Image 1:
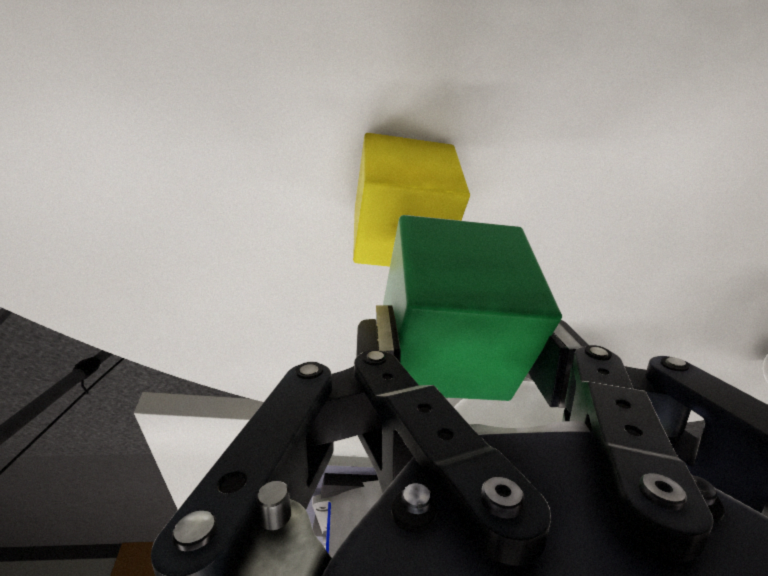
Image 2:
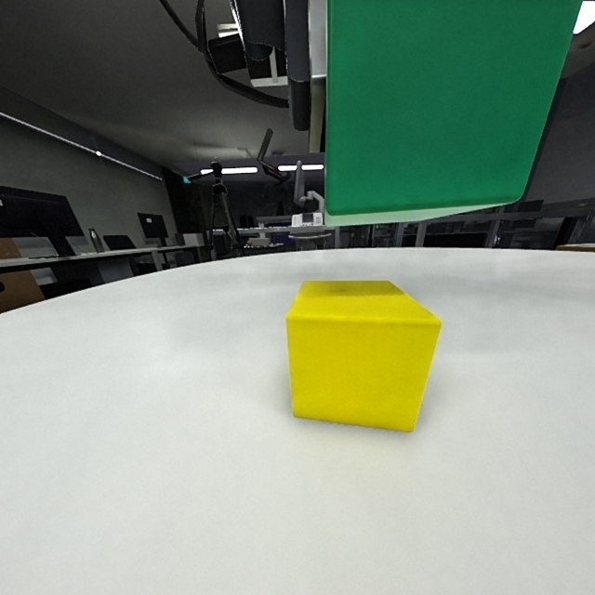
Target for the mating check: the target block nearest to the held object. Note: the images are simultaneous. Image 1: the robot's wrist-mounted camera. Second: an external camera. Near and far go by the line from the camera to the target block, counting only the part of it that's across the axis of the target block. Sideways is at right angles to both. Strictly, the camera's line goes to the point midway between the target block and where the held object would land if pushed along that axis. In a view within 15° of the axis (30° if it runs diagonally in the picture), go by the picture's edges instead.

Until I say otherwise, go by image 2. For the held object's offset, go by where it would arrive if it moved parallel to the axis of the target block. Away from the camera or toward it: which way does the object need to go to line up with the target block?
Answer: toward

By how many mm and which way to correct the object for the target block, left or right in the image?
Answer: 12 mm left
